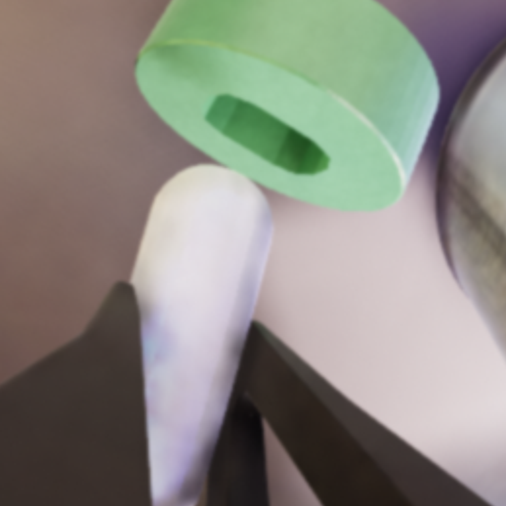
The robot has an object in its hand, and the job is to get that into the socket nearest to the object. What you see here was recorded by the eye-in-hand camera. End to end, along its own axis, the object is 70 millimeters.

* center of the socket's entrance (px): [264, 136]
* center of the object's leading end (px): [224, 172]
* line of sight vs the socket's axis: 68 degrees
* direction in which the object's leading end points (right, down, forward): [0.27, -0.96, 0.10]
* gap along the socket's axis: 12.7 mm
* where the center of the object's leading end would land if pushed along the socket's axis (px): [252, 118]
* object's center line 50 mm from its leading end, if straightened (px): [101, 406]

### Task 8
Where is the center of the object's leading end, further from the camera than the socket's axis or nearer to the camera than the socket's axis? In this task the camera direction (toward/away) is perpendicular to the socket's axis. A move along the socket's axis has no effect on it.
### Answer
nearer

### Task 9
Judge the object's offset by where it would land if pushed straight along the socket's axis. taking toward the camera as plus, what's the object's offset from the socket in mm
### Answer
+5.8 mm

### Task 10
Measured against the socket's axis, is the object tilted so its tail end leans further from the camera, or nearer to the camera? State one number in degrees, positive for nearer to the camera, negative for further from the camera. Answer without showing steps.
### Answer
1

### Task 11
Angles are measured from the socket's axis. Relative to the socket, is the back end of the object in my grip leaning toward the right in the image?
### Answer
Yes

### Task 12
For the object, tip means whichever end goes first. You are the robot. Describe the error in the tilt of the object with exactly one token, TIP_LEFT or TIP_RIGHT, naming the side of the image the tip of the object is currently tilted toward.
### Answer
TIP_LEFT
